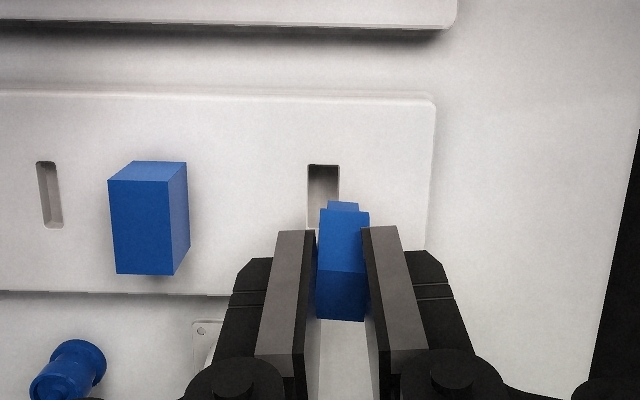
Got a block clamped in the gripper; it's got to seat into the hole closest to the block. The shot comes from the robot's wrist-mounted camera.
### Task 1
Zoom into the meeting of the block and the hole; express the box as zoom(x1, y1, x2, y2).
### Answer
zoom(250, 120, 490, 360)
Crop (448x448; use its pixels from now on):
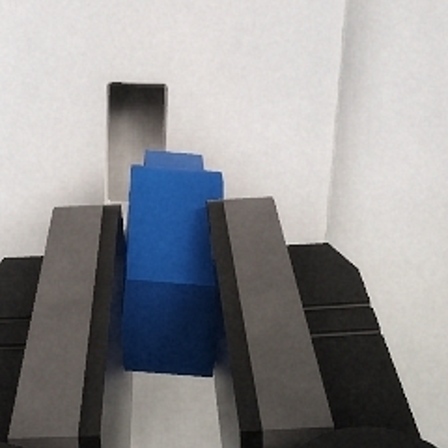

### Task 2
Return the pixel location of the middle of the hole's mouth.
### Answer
(135, 158)

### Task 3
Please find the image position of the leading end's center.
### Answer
(166, 225)

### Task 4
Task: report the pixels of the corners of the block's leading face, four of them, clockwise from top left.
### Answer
(144, 149), (202, 154), (187, 298), (132, 293)

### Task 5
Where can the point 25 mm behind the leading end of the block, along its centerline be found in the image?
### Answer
(169, 325)

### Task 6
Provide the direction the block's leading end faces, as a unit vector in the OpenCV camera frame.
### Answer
[0.02, -0.31, 0.95]

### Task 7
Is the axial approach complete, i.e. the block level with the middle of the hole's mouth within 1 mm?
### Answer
No

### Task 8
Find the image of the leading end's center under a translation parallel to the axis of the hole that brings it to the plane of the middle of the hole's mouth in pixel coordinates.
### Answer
(164, 195)

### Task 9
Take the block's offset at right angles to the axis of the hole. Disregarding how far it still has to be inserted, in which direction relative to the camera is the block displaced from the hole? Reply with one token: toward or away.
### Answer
away

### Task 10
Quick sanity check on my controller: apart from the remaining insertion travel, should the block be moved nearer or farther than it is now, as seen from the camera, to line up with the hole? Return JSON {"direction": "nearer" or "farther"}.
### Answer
{"direction": "nearer"}

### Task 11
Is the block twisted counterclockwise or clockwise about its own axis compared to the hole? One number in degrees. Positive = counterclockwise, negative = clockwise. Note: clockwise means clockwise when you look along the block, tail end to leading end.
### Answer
-4

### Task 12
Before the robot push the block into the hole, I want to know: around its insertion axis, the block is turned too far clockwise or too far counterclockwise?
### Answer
Too far clockwise
